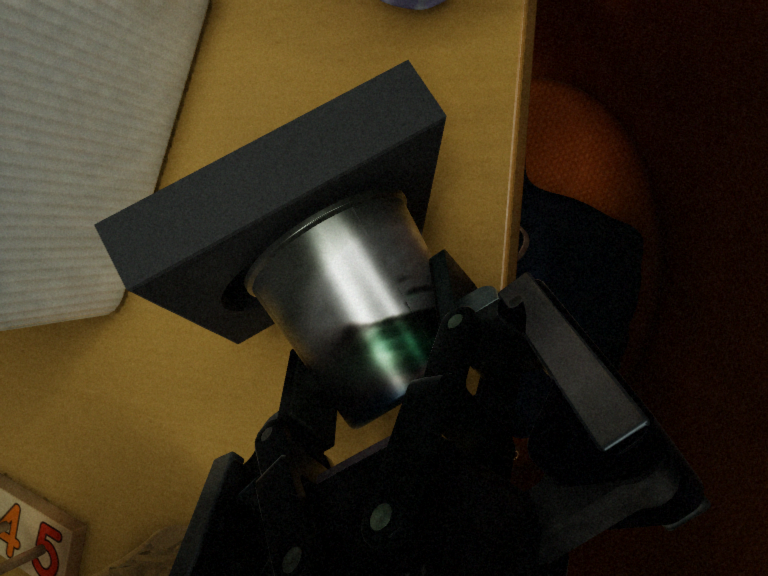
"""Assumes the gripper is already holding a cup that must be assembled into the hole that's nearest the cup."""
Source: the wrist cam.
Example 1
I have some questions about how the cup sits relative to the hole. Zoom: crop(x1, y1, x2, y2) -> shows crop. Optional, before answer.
crop(160, 70, 580, 490)
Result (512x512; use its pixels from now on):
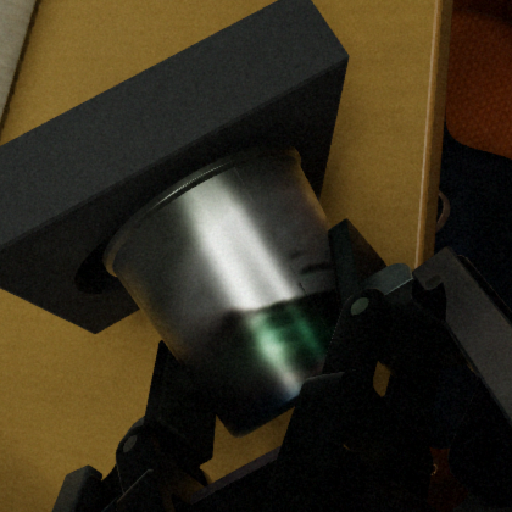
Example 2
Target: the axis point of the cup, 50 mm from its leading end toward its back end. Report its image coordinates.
[289, 351]
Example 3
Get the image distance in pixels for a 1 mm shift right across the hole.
3.0
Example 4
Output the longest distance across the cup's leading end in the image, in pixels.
224 px
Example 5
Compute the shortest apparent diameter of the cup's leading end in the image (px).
68 px
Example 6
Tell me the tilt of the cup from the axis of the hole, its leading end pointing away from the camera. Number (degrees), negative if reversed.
-0.8
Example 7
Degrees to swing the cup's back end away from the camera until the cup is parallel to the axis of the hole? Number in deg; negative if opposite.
-0.8
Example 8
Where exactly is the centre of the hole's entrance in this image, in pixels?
[171, 238]
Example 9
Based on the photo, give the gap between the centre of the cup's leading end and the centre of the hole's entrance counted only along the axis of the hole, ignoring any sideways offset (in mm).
3.0 mm
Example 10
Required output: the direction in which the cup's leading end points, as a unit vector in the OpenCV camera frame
[-0.52, -0.83, 0.18]
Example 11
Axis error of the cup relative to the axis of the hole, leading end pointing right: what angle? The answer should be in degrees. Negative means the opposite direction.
-0.7
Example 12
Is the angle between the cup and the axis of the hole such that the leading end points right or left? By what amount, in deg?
left, 0.7°
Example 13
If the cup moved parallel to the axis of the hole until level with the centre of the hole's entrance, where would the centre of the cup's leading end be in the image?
[199, 203]
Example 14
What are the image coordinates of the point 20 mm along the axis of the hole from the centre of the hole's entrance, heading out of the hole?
[201, 289]
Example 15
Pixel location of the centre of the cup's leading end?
[204, 212]
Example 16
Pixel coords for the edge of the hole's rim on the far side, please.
[188, 260]
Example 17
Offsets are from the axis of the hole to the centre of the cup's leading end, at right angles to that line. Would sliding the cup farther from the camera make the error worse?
No
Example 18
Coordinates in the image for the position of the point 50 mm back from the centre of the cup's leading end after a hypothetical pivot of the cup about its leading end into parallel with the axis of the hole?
[287, 352]
